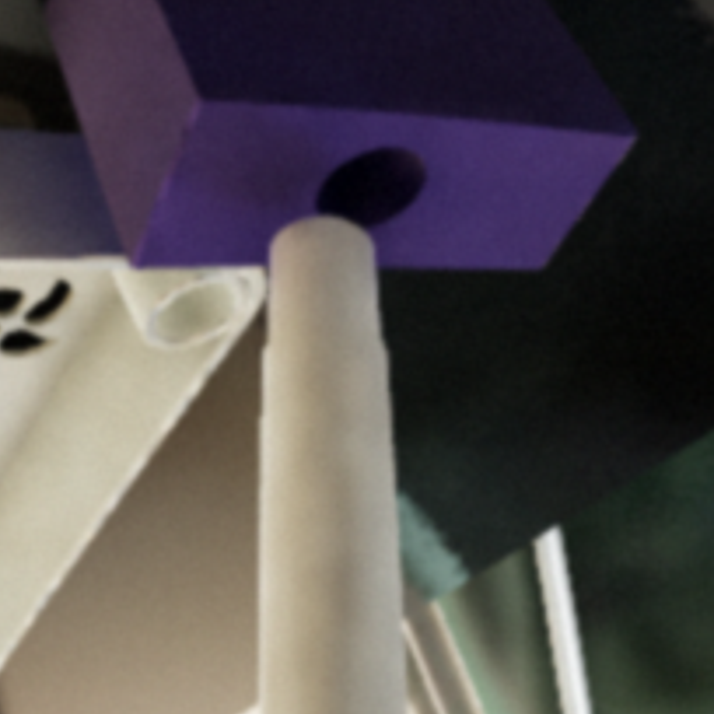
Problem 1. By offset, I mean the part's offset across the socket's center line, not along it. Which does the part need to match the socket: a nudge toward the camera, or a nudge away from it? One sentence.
It needs a nudge away from the camera.
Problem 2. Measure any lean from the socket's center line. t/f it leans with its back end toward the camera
true
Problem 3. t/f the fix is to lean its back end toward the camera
false
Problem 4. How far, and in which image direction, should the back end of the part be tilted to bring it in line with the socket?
16° to the right
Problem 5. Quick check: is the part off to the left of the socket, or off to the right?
It's off to the left.
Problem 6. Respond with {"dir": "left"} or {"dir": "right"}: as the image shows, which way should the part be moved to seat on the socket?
{"dir": "right"}
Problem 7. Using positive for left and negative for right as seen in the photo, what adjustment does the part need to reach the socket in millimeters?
-8.9 mm
